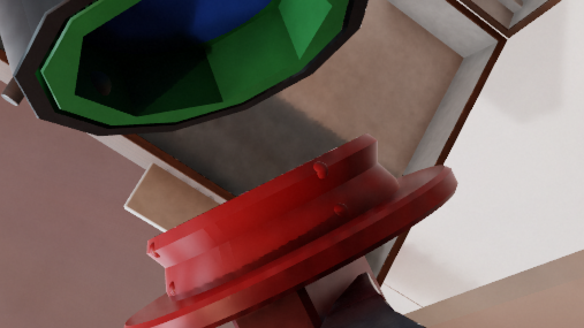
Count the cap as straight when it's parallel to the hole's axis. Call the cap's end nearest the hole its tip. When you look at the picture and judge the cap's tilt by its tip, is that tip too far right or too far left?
The tip is too far left.

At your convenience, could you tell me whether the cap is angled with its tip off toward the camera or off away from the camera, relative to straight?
Toward
